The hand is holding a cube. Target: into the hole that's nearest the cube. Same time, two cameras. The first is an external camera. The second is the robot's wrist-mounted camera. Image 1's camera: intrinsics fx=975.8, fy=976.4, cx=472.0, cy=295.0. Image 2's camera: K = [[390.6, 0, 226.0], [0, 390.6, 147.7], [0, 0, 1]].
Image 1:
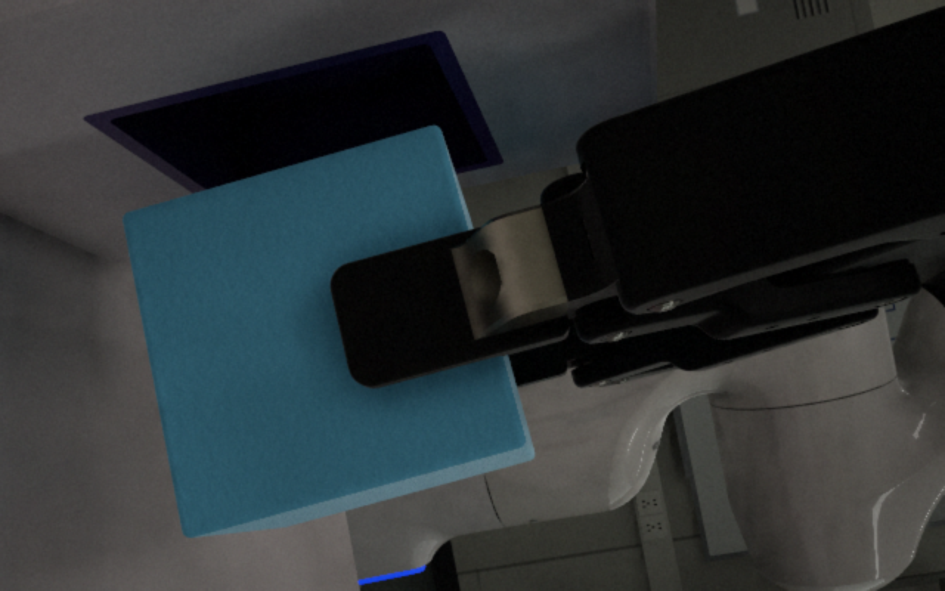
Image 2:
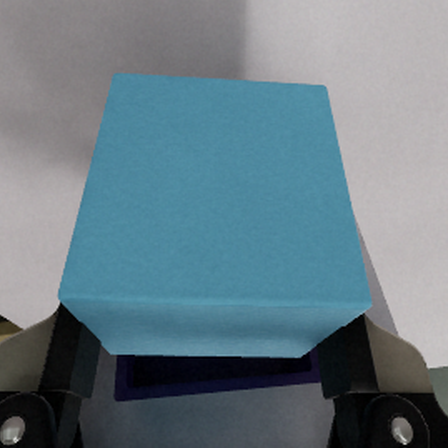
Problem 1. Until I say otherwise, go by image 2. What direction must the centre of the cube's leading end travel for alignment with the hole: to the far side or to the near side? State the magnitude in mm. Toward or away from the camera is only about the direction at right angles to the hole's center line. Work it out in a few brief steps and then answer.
Image 2: leading end at (209, 260), hole at (214, 286)
Image 1: leading end at (318, 213), hole at (320, 143)
Let g be the gap along the axis, d the offset away from image 2's camera, and s the offset to the right in image 2
s ≈ -3.6 mm
In image 2 it looks 7.8 mm out along the axis: 0.39 g + 0.92 d + 0.03 s = 7.8
In image 1 it looks 14.4 mm out along the axis: 0.91 g + 0.02 d - 0.4 s = 14.4
Solving: g = 14.2 mm, d = 2.6 mm
Final answer: Near side, 2.6 mm
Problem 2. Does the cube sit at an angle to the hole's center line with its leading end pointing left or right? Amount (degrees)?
Right, 1 deg
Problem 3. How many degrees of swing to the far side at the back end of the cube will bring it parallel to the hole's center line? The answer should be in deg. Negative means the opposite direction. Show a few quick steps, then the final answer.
If it were straight, the cube would be seen about 26° from end-on
It's seen about 20° from end-on
Its back end leans 26 - 20 = 6° to the near side, so its leading end points to the far side
Final answer: +6
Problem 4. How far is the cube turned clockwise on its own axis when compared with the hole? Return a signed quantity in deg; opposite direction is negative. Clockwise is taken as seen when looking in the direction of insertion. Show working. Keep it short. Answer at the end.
Across its leading end, its midline runs from (123, 258) to (292, 263)
Matched to the hole, that would run from (123, 266) to (291, 255)
So it's rolled about 5° clockwise
Final answer: +5
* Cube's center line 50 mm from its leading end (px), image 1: (373, 444)
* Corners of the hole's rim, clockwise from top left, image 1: (107, 120), (428, 42), (488, 161), (243, 215)
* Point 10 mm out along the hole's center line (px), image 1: (326, 187)
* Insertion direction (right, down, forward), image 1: [-0.16, -0.96, 0.24]
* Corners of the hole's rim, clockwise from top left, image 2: (136, 217), (278, 213), (313, 371), (125, 388)
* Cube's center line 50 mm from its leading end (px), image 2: (218, 189)
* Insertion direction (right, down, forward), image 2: [-0.11, 0.67, 0.74]
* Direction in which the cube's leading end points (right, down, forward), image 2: [-0.08, 0.59, 0.80]
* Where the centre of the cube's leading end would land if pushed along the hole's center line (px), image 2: (206, 277)
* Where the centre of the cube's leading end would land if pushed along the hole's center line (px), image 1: (310, 151)
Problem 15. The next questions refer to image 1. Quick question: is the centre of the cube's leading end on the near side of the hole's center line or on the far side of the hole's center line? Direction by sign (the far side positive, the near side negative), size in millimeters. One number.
+3.7
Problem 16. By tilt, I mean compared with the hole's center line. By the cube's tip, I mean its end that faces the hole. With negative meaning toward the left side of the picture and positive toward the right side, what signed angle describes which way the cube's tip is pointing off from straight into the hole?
-6°
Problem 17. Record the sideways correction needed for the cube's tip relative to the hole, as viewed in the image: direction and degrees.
Right, 6°
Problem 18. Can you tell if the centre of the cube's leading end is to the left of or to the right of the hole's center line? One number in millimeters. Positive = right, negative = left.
-2.4
